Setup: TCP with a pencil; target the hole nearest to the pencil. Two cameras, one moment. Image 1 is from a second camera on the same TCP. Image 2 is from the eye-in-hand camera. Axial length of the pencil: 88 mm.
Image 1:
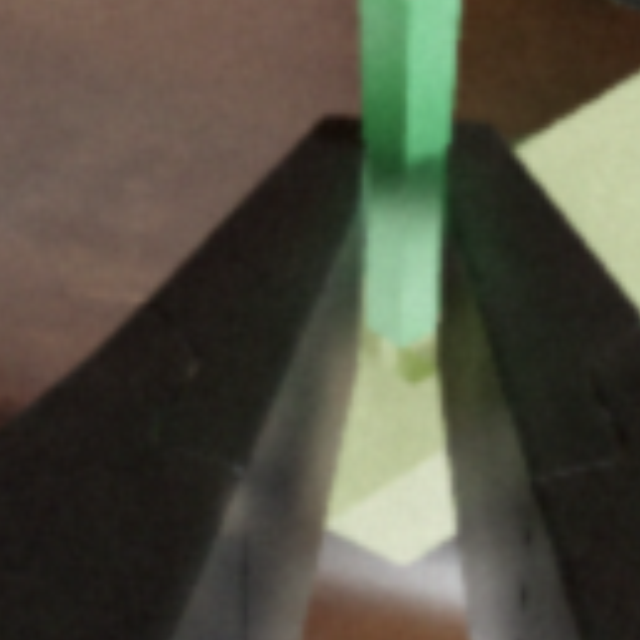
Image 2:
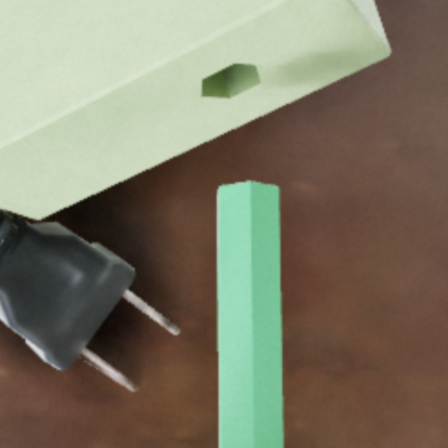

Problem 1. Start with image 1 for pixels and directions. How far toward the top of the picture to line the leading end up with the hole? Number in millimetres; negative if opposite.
0
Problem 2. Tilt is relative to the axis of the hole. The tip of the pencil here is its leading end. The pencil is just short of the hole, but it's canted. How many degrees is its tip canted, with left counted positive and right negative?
+14°
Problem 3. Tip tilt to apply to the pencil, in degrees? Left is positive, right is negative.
-14°
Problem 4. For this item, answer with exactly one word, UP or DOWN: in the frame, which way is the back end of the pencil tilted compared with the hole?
UP
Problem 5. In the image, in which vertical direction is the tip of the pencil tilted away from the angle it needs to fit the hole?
Down
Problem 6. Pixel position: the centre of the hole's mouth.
(415, 342)
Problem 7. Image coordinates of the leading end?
(401, 309)
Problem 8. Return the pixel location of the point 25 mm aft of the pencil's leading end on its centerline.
(404, 219)
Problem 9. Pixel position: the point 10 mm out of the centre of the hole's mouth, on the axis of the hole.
(392, 321)
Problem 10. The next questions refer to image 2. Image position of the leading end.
(247, 190)
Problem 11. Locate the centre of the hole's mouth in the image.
(232, 81)
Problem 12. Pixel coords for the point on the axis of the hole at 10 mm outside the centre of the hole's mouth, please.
(254, 157)
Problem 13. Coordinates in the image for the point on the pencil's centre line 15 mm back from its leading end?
(249, 317)
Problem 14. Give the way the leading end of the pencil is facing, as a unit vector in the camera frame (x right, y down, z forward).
[0.00, -0.99, 0.13]
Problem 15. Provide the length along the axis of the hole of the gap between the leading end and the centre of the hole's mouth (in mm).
14
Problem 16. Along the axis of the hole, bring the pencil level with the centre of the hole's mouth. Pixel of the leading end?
(216, 85)
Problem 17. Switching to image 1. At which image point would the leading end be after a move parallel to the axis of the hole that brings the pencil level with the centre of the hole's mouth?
(432, 339)
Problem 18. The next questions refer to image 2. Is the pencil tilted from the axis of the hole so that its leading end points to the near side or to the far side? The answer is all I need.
near side
